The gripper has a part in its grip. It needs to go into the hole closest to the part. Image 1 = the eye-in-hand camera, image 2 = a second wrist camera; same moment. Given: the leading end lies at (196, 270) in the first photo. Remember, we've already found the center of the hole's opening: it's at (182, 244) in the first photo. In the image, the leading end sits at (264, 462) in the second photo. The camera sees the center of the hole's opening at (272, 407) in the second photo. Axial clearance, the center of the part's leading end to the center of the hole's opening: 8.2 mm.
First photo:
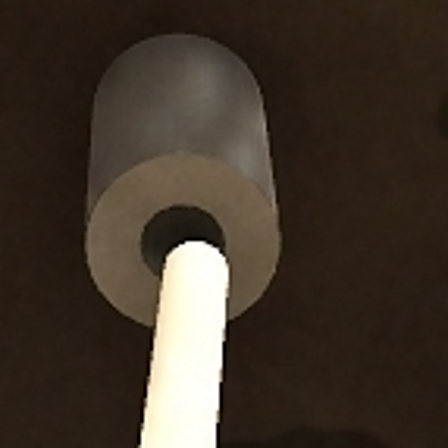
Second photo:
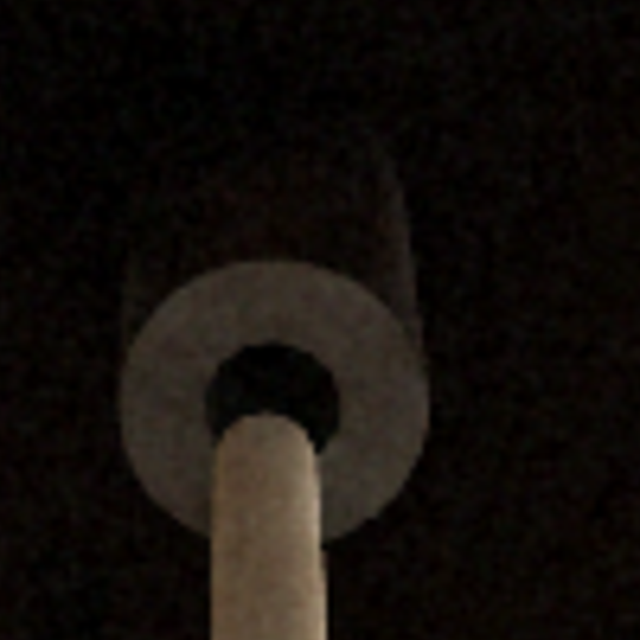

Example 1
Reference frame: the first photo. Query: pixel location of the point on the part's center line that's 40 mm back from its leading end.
(179, 431)

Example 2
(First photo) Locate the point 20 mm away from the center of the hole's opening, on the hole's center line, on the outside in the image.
(184, 311)

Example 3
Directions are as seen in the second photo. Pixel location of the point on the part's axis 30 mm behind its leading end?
(267, 589)

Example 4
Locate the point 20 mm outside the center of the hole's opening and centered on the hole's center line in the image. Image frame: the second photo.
(275, 502)

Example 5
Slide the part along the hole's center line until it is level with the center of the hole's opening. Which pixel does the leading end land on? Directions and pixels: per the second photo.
(264, 424)

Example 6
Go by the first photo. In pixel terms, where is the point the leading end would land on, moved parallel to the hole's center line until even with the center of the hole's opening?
(194, 244)

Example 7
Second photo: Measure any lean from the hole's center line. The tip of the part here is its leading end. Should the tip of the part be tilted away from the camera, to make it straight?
No

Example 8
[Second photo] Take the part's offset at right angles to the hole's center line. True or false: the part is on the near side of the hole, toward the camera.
False

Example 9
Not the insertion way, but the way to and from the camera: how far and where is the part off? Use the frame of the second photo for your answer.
1.4 mm too far from the camera
